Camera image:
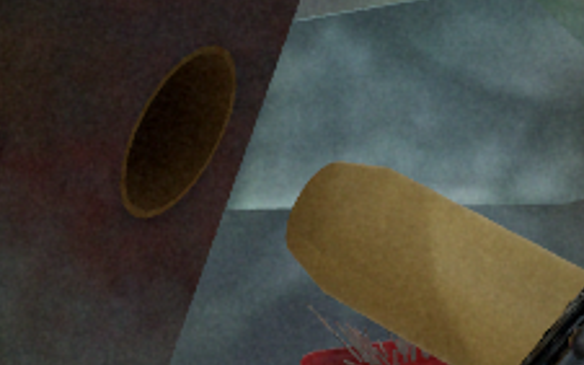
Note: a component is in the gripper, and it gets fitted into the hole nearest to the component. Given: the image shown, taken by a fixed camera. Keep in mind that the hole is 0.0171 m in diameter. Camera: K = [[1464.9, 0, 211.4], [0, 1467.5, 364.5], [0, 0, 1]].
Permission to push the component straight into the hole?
No. Tilt the component's back end 7.3° away from the camera, pivoting on its leading end. Then push it straight in.
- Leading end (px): (319, 209)
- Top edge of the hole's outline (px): (222, 54)
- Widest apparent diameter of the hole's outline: 174 px
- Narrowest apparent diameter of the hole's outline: 77 px
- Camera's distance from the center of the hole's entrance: 14.6 cm
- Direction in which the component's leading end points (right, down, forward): [-0.75, -0.48, 0.47]
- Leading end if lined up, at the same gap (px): (320, 210)
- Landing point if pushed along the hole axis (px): (179, 132)
